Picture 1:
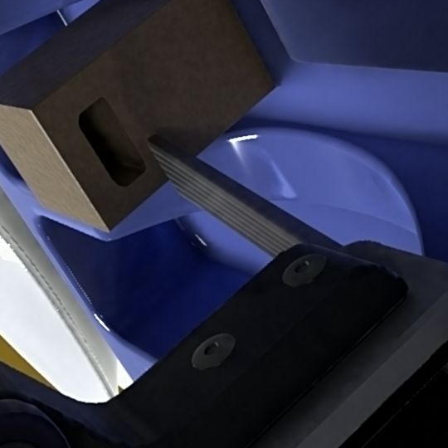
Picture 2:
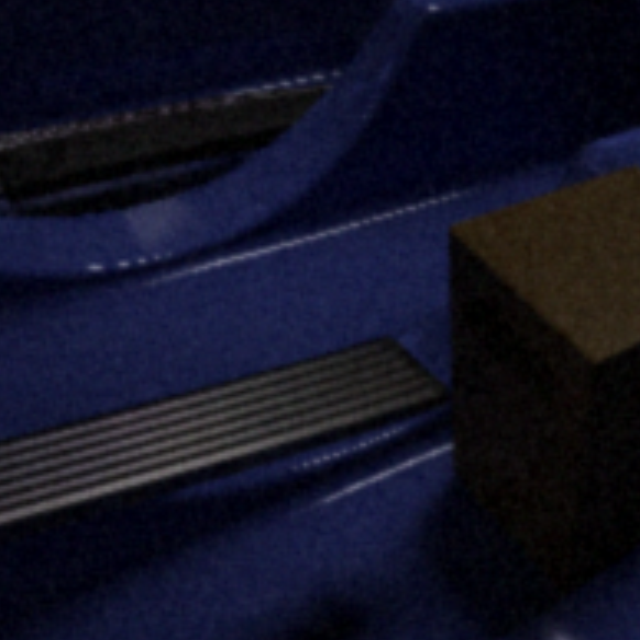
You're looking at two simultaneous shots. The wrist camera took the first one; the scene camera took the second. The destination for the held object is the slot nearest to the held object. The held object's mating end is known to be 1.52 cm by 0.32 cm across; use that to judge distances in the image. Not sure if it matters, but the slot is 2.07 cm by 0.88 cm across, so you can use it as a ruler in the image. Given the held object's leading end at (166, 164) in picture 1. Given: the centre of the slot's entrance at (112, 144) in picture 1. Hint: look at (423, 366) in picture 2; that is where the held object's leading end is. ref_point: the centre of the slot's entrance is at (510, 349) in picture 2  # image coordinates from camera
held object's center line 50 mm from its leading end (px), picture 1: (258, 223)
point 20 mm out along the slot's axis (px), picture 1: (158, 154)
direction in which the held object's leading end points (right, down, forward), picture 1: [-0.24, -0.18, 0.96]
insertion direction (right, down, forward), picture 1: [-0.46, -0.10, 0.88]
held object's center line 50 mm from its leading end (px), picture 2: (38, 479)
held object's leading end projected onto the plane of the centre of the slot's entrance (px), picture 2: (480, 342)
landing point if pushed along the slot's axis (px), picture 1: (142, 158)

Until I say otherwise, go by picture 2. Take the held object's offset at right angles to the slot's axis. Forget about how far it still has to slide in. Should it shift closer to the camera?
Yes

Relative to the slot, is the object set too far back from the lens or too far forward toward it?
Too far back from the lens, 8.4 mm.

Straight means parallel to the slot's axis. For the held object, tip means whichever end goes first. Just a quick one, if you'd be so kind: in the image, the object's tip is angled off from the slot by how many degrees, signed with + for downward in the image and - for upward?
+5°

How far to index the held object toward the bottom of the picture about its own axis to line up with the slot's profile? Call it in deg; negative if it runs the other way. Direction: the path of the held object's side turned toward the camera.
0

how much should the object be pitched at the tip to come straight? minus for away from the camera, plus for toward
+13°

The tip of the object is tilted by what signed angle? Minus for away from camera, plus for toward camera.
-13°

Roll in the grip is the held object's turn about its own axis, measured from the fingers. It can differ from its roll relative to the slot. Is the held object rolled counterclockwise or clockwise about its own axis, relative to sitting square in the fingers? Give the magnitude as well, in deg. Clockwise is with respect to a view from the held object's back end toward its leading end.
clockwise, 1 degree

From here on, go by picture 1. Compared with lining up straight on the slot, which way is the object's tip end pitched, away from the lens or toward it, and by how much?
Away from the lens, 12°
